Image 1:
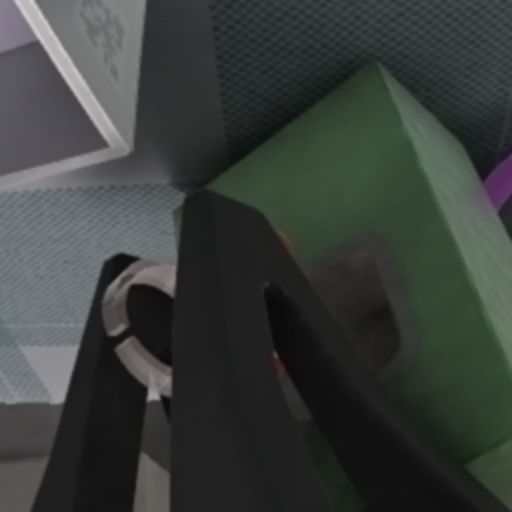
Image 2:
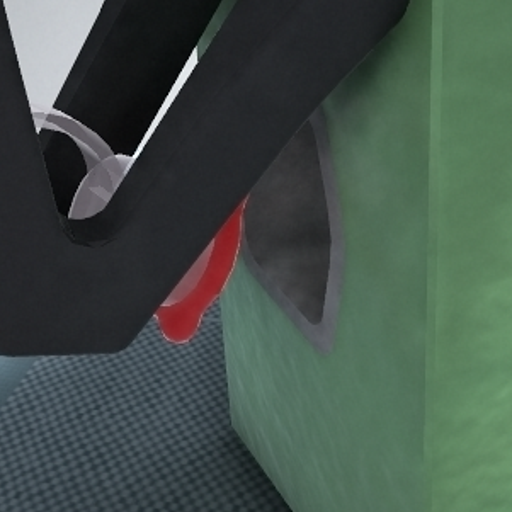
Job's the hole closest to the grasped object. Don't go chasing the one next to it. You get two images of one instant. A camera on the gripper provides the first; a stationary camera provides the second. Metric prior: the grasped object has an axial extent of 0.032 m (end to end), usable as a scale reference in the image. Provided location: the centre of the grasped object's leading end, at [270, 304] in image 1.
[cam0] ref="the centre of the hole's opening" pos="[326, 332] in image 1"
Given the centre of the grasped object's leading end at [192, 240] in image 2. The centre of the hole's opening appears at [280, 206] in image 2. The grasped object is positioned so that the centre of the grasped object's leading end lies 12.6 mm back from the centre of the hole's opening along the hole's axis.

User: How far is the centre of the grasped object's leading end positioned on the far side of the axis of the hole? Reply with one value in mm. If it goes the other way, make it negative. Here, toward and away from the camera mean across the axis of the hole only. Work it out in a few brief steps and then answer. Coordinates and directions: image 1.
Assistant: Image 1: leading end at [270, 304], hole at [326, 332]
Image 2: leading end at [192, 240], hole at [280, 206]
Let g be the gap along the axis, d the offset away from image 1's camera, and s the offset downward in image 1
s ≈ 0.3 mm
In image 1 it looks 10.0 mm out along the axis: 0.69 g + 0.73 d = 10.0
In image 2 it looks 11.3 mm out along the axis: 0.92 g - 0.1 d - 0.38 s = 11.3
Solving: g = 12.6 mm, d = 1.8 mm
Answer: +1.8
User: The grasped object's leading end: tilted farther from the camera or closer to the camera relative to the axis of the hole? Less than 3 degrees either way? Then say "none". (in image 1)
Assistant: Farther
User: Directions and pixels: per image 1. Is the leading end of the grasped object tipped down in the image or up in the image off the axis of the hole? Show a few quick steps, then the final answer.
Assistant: Leading end at [270, 304]
30 mm back along its center line: [129, 334]
If it were straight, that would be at [130, 223]
The difference has a component of 93.9 px down in the image
At about 7.24 px/mm, that's 93.9 / 7.24 = 13.0 mm
Its back end leans asin(13.0 / 30) = 26° that way, so its leading end points up in the image
Answer: Up
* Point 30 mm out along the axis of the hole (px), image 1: [201, 262]
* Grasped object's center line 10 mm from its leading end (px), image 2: [123, 224]
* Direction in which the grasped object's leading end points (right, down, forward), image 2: [0.76, 0.19, 0.62]
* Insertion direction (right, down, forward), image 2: [0.92, -0.21, 0.33]
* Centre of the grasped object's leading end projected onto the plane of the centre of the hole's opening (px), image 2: [286, 218]
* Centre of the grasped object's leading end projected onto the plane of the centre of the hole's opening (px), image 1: [318, 330]
